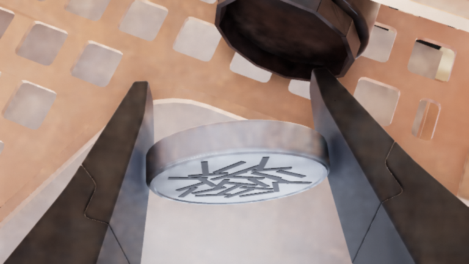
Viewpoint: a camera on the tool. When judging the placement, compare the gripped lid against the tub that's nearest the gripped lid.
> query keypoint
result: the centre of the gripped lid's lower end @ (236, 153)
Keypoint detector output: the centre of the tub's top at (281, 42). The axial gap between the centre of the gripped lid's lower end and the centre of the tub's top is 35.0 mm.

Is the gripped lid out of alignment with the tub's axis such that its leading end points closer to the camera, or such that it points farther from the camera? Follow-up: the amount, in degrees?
Farther, 4°

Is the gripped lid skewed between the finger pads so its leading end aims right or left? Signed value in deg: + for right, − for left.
0

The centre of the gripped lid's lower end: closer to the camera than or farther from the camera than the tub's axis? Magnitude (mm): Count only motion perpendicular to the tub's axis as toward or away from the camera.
Farther, 2.5 mm

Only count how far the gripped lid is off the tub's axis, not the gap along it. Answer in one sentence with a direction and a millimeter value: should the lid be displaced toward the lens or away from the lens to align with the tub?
It should be displaced 2.5 mm toward the lens.

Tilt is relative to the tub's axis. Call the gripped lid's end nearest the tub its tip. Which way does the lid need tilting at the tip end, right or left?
Right

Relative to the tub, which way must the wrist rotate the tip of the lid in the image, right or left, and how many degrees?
Right, 26 degrees

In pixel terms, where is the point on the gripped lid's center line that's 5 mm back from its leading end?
(237, 170)

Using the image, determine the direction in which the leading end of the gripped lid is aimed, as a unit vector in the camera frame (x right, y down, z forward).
[-0.07, -0.93, 0.36]

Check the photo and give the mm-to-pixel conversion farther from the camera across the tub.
1.8

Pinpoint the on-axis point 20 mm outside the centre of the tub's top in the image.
(257, 101)

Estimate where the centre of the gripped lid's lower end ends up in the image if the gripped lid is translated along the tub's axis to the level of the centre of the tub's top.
(280, 46)

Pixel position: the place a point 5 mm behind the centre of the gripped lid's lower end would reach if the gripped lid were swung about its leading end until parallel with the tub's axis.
(229, 169)
